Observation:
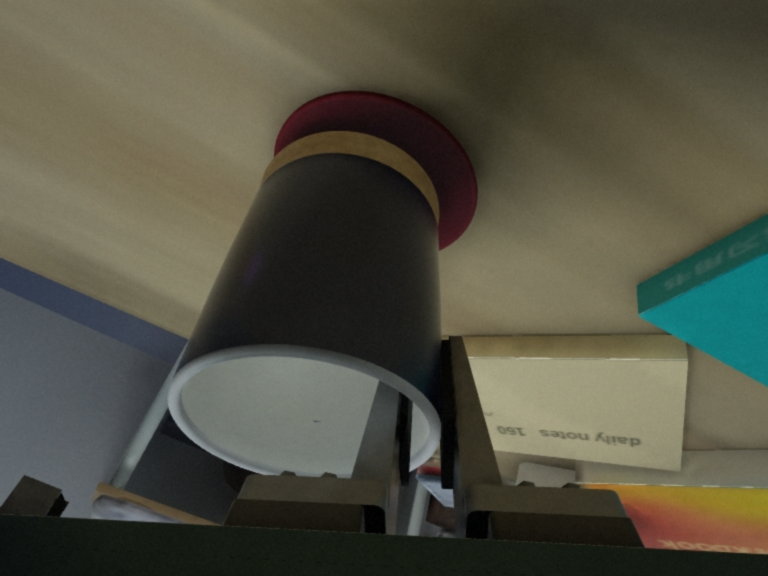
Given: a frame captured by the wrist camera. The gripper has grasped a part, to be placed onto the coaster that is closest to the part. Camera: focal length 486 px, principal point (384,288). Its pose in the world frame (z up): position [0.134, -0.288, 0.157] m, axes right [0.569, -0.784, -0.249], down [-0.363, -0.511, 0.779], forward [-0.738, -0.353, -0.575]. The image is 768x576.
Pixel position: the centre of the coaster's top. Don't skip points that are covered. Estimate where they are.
(372,190)
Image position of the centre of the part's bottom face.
(349,212)
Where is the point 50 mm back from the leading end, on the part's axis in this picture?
(331,298)
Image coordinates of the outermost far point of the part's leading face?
(327,271)
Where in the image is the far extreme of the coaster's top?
(347,249)
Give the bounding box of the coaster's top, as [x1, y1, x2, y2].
[273, 95, 477, 259]
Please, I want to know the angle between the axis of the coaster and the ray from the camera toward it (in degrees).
45°
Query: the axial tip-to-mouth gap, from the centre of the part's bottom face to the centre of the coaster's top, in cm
1.2 cm
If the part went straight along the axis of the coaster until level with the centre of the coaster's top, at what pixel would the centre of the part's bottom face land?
(357,194)
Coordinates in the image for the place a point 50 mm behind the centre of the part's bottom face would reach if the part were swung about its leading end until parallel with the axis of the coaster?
(310,305)
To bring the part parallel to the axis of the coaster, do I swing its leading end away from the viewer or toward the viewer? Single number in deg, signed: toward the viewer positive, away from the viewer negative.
10
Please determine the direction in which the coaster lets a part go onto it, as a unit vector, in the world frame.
[0.00, 0.00, -1.00]
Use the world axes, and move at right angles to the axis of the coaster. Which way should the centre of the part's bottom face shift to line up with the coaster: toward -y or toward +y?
-y
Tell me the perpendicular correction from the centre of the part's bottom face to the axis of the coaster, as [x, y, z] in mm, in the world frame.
[7.2, -3.5, 0.0]
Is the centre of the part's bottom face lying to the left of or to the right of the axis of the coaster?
Left
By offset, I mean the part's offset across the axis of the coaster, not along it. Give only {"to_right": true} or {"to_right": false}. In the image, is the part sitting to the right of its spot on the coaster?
{"to_right": false}
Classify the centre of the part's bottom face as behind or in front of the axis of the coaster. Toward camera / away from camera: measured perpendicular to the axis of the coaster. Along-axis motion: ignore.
Behind
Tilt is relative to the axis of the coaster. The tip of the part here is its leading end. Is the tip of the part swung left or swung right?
It's swung left.
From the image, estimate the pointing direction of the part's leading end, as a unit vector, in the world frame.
[-0.20, 0.07, -0.98]
